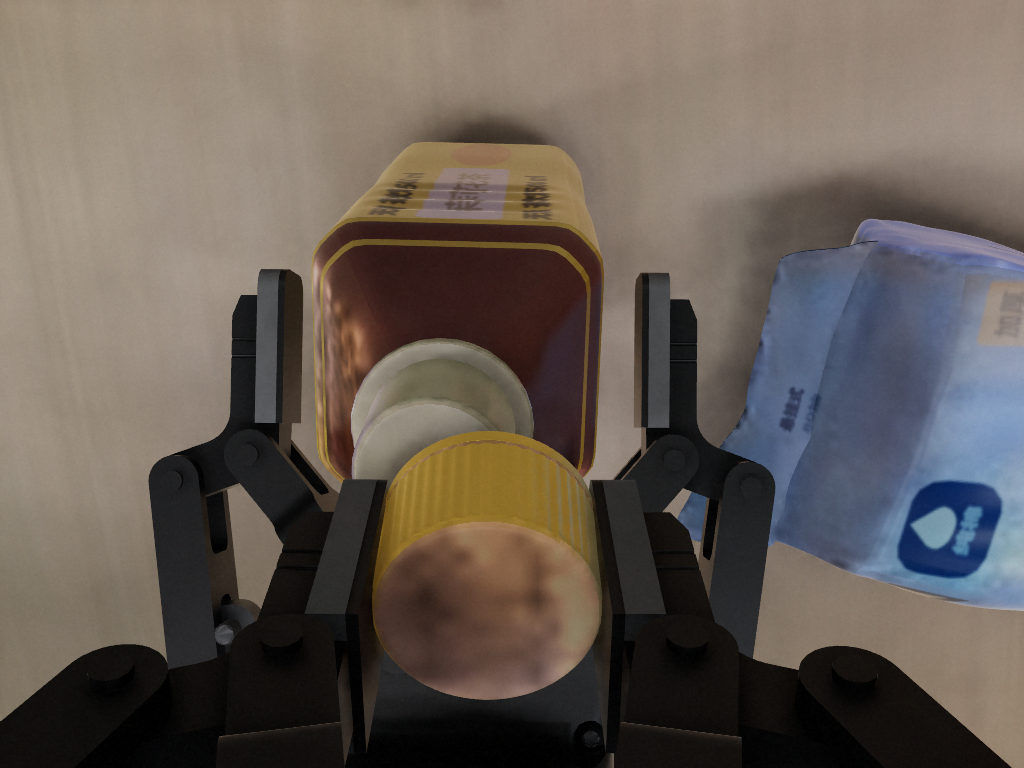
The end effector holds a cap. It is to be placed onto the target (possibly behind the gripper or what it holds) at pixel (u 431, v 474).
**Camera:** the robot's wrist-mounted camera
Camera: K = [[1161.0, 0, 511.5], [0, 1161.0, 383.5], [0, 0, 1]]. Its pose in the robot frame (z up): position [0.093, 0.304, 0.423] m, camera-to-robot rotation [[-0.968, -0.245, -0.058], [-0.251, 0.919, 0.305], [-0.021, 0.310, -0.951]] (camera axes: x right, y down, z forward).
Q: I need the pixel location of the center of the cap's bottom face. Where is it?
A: [489, 521]
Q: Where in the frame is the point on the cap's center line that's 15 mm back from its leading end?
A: [487, 583]
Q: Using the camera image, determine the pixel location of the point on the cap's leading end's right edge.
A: [593, 534]
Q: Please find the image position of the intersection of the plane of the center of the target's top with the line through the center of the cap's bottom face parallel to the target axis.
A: [491, 500]
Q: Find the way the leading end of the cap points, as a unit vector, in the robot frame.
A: [0.07, -0.16, -0.98]
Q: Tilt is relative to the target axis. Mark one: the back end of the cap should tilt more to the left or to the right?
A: left
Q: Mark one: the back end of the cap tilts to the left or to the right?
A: right
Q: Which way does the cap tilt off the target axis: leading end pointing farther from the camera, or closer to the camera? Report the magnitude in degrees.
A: 10 degrees closer
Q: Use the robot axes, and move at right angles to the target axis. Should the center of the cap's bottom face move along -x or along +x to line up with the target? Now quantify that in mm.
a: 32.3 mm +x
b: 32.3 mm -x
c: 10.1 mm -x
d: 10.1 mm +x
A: d
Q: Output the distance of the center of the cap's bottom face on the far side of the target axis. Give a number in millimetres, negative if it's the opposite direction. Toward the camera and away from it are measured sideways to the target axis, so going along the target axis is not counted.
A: 2.7
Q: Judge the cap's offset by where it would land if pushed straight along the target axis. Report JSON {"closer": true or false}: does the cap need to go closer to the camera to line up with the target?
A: {"closer": true}
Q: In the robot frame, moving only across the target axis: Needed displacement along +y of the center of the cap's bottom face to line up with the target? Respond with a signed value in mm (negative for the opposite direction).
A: -1.7
